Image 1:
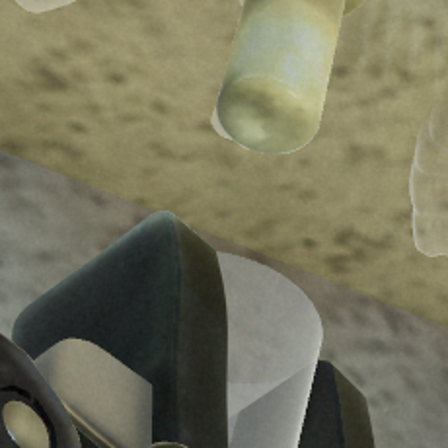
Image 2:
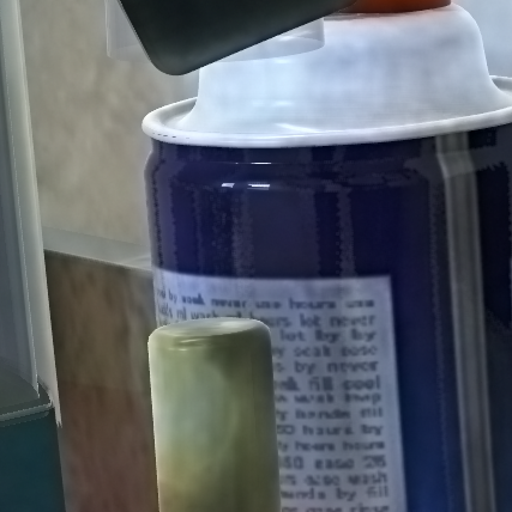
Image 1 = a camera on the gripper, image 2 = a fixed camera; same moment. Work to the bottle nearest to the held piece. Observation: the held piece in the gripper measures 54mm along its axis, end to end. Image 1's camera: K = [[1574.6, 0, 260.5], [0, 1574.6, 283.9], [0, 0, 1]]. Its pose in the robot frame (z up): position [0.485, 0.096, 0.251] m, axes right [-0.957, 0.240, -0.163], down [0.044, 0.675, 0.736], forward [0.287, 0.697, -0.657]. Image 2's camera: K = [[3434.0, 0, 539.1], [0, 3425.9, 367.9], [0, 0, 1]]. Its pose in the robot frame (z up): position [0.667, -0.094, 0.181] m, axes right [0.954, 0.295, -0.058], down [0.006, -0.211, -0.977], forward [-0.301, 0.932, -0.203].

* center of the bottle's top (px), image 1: (266, 120)
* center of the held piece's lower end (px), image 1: (222, 319)
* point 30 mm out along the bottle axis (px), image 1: (218, 317)
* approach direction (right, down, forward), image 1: [0.16, -0.74, 0.66]
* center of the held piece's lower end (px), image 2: (216, 49)
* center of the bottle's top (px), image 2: (208, 326)
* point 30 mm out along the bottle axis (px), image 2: (184, 20)
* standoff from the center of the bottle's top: 27 mm
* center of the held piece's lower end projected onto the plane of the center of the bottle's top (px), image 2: (237, 318)
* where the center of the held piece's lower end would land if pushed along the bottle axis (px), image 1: (263, 147)

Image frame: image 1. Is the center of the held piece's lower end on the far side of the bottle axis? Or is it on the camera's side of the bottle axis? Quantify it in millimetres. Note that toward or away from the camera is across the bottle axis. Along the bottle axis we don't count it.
far side, 4 mm

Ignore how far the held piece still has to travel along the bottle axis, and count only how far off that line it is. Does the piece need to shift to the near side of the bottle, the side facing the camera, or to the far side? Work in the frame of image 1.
near
